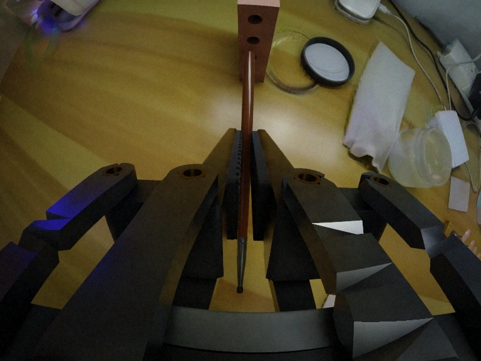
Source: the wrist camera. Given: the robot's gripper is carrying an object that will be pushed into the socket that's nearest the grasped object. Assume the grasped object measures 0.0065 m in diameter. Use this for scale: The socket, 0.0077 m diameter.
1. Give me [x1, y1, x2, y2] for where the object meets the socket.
[200, 0, 300, 100]
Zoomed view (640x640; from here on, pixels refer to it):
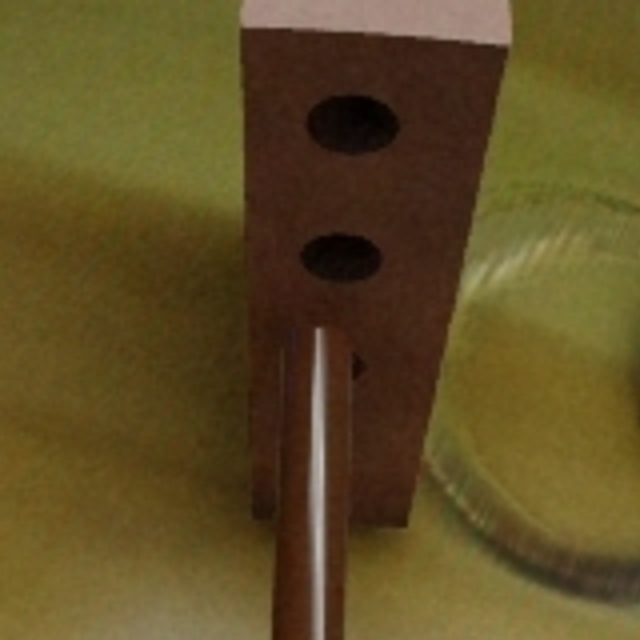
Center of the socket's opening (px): [341, 258]
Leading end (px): [317, 336]
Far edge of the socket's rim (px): [340, 282]
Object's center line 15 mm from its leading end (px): [313, 476]
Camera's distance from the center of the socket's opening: 13.5 cm
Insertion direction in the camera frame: [0.06, -1.00, 0.02]
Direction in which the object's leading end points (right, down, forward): [0.04, -0.99, -0.11]
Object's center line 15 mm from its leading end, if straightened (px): [311, 467]
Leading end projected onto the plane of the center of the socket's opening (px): [321, 273]
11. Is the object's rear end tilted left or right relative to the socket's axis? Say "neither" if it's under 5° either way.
neither
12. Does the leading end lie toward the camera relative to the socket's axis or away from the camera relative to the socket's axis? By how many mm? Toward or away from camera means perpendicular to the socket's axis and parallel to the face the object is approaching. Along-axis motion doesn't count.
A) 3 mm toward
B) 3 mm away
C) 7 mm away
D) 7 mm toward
B
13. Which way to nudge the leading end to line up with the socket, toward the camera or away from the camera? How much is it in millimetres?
3 mm toward
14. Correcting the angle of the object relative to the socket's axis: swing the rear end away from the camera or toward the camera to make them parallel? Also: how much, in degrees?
8° toward
